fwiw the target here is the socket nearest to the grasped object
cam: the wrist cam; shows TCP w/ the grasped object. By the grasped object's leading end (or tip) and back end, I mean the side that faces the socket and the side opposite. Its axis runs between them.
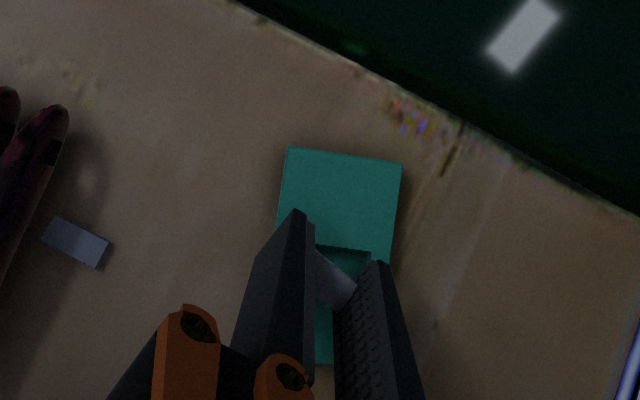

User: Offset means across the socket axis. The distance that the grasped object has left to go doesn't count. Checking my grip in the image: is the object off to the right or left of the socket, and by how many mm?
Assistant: Left, 10.3 mm

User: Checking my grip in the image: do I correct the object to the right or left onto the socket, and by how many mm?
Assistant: Right, 10.3 mm

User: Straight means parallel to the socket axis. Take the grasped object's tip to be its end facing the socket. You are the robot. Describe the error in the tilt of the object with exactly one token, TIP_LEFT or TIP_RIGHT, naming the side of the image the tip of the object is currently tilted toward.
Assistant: TIP_LEFT

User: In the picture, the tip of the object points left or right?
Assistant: left

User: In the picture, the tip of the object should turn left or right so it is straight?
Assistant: right

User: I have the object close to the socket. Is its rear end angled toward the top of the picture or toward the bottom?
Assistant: Bottom

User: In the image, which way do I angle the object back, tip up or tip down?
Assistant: Tip down

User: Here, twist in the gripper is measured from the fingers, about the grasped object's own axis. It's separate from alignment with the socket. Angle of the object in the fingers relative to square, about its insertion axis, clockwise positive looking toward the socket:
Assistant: +7°

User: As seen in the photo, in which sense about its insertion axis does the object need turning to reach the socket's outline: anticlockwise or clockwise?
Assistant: anticlockwise

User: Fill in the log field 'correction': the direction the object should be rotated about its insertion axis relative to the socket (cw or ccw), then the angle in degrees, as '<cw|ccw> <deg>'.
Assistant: ccw 31

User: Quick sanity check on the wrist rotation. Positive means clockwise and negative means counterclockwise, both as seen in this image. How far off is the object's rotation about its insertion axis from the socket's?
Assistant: 31°
